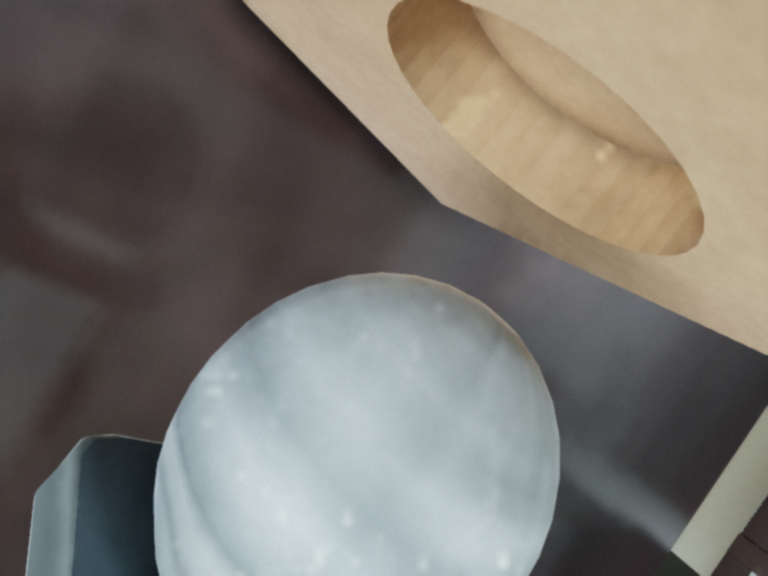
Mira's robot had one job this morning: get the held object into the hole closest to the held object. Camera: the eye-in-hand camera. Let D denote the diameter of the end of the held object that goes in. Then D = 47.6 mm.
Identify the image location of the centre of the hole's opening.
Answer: [530, 140]
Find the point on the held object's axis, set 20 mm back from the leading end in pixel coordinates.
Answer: [404, 419]
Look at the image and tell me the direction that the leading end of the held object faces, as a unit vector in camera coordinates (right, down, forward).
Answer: [0.65, -0.74, -0.18]
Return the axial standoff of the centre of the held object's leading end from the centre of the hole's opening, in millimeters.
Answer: 21.9
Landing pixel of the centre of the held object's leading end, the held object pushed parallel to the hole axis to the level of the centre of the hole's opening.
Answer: [596, 196]
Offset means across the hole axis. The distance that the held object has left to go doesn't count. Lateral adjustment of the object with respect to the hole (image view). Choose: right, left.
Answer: Left
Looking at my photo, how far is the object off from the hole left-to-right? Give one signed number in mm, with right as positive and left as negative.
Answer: +11.9 mm
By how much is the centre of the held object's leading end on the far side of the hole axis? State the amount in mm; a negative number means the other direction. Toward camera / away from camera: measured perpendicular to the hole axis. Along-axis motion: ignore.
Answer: +2.1
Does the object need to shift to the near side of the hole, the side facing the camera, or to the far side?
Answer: near
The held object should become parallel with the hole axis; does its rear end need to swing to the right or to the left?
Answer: Right
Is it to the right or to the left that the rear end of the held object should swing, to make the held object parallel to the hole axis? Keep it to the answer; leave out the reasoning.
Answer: Right
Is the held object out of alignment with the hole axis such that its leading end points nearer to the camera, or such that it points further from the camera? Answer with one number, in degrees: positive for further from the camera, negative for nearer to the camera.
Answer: -9.9
